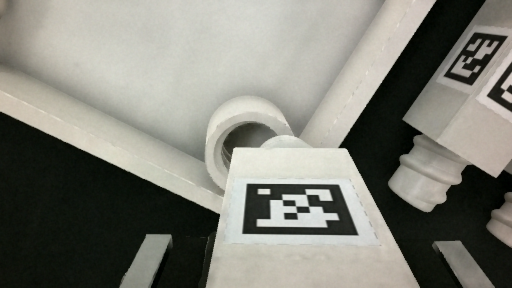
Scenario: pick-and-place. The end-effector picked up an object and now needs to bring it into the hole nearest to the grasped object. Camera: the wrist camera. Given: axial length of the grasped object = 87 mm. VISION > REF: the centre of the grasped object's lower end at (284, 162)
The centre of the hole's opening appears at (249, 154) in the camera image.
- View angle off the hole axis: 21°
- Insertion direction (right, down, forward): [-0.08, -0.33, 0.94]
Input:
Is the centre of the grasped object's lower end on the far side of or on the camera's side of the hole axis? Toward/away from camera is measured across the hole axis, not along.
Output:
Far side
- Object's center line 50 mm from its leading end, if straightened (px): (316, 246)
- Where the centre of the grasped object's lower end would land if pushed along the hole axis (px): (282, 156)
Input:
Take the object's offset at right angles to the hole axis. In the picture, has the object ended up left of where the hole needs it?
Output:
No
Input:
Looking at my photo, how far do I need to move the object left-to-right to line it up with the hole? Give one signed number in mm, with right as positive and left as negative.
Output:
-10.6 mm
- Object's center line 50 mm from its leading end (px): (294, 250)
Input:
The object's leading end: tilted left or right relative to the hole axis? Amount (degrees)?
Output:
Right, 6°
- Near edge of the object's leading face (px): (276, 134)
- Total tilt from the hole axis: 6°
